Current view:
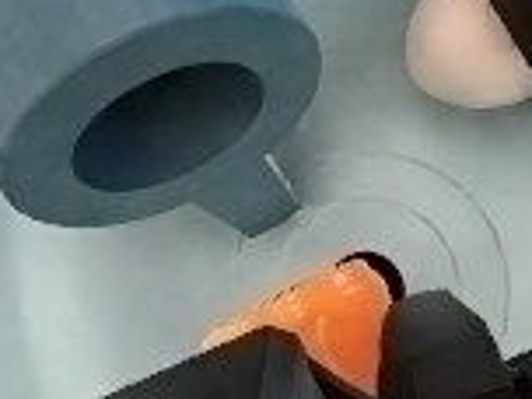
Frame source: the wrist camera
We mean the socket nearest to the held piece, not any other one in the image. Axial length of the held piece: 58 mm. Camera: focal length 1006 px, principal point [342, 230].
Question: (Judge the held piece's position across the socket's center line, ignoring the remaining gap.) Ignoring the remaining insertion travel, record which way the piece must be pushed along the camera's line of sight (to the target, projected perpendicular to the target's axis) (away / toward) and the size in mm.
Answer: Toward, 6.3 mm
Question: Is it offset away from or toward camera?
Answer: Away
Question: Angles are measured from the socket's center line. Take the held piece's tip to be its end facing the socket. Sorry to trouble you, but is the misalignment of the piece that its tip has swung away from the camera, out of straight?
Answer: No
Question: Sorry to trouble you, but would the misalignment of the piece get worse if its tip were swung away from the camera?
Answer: No
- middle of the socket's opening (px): [170, 130]
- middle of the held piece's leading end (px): [279, 295]
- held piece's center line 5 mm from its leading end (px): [294, 322]
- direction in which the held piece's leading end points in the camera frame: [-0.47, -0.88, 0.07]
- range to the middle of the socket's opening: 17.4 cm
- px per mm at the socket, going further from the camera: 3.0
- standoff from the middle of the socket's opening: 33.1 mm
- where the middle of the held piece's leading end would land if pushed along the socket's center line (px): [196, 137]
